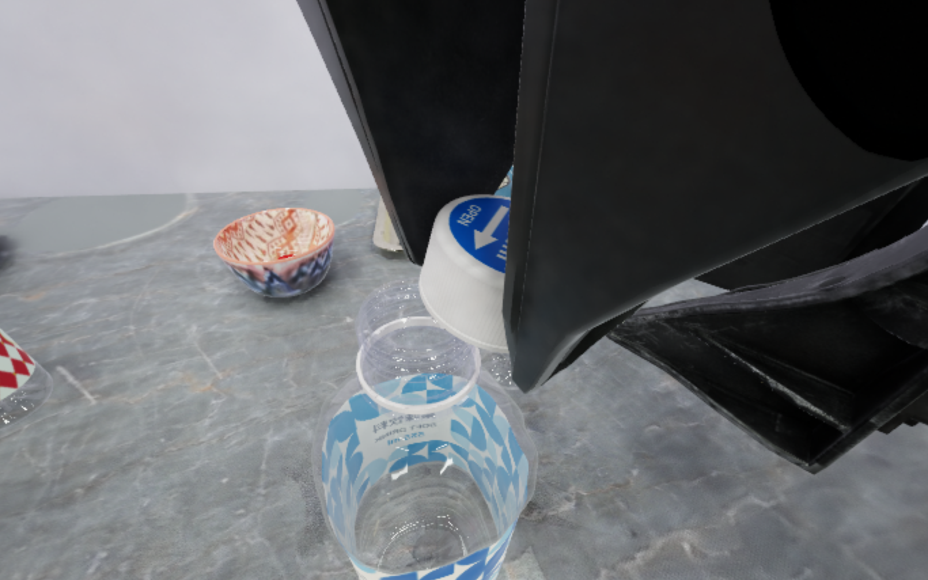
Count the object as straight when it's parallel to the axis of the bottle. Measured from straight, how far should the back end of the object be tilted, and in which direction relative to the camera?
4°, away from the camera

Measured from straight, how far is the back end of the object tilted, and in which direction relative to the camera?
4°, toward the camera

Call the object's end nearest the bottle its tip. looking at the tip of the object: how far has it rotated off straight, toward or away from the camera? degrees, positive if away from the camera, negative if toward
+4°

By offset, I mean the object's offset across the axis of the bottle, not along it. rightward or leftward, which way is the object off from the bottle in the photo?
rightward

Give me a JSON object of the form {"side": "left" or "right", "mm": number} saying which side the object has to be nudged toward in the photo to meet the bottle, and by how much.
{"side": "left", "mm": 15}

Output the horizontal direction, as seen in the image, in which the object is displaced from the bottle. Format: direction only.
right

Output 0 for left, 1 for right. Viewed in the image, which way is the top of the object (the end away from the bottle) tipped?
1

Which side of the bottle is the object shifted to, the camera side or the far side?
The camera side, 1 mm.

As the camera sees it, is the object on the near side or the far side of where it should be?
the near side

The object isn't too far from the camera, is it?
No, it isn't.
